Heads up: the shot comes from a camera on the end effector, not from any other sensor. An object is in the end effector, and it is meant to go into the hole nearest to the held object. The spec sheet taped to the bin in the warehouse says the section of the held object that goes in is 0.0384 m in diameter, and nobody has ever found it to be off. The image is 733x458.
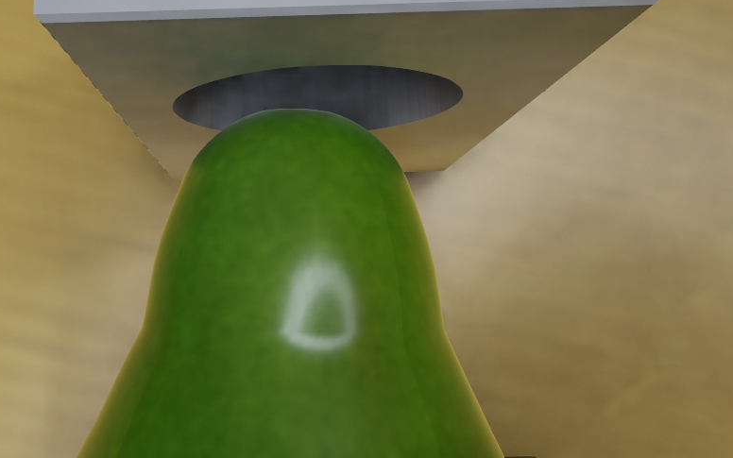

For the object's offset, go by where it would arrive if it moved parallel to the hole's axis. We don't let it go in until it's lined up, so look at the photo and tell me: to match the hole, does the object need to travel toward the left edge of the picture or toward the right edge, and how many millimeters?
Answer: Toward the right edge, 2.9 mm
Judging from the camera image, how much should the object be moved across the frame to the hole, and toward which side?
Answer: 2.9 mm toward the right
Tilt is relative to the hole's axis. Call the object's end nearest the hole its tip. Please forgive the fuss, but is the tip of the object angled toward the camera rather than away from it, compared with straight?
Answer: Yes
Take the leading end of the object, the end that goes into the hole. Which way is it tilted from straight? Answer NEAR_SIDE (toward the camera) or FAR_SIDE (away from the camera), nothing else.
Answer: NEAR_SIDE
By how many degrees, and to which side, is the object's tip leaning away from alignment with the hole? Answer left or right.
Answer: 3 degrees, right
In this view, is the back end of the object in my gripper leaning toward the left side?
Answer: Yes
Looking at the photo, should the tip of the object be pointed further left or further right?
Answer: It should be pointed further left.
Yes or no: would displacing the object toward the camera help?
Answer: No
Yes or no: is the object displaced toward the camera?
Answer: Yes
